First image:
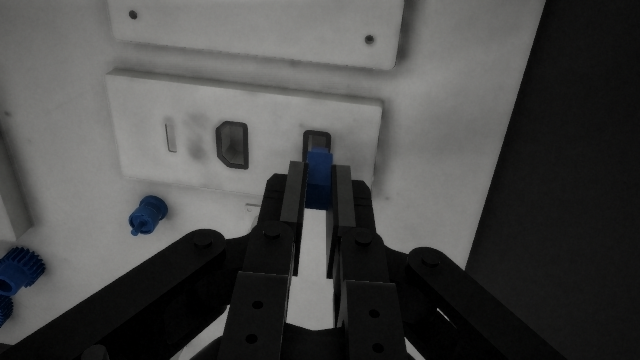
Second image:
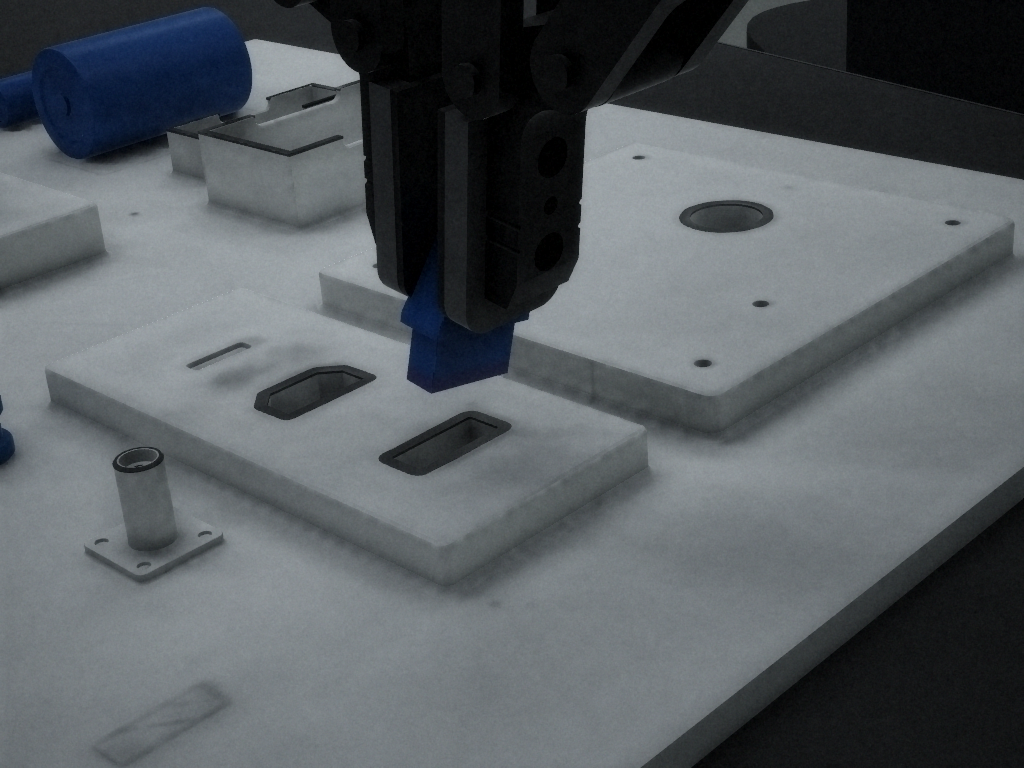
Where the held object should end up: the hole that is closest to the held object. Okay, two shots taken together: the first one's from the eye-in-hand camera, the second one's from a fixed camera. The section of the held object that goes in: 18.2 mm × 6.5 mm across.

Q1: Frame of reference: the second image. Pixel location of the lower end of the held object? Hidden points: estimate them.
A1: x=457, y=375
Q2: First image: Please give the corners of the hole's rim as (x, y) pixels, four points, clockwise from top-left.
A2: x=308, y=134, x=326, y=136, x=323, y=176, x=306, y=174
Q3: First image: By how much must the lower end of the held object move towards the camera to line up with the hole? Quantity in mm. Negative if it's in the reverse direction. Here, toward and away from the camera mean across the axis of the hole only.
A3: -2.4
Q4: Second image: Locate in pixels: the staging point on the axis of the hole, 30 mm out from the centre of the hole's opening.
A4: x=429, y=282
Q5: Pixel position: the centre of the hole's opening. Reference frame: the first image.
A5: x=316, y=156
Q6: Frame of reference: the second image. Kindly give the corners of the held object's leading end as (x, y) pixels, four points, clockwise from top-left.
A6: x=405, y=379, x=482, y=358, x=508, y=372, x=431, y=394
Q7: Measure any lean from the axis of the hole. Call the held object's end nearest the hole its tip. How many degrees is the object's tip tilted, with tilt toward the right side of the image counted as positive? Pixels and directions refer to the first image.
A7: -5.9°
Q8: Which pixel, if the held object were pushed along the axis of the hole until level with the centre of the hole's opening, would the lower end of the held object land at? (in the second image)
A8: x=463, y=442
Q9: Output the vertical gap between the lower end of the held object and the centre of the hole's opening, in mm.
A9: 12.7 mm
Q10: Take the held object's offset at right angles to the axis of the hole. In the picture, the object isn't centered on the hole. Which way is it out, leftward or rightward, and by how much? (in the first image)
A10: Rightward, 2.2 mm
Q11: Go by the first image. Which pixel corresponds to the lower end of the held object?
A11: x=317, y=168
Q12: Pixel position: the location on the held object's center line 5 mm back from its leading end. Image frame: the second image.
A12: x=461, y=349
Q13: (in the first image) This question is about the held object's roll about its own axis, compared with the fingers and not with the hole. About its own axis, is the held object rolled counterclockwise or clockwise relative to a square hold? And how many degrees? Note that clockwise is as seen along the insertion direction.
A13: clockwise, 0.6°
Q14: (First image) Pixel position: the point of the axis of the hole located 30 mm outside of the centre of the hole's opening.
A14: x=303, y=195
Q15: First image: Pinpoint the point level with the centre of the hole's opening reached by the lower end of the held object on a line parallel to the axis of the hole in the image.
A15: x=322, y=153
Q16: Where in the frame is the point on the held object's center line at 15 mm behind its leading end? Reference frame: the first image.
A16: x=317, y=183
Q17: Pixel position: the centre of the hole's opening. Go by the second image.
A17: x=445, y=442
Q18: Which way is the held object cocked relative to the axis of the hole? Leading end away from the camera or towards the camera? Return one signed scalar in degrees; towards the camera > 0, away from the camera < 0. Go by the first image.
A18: -10.6
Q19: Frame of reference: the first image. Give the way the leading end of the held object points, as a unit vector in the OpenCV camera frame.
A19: [0.00, -0.40, 0.92]
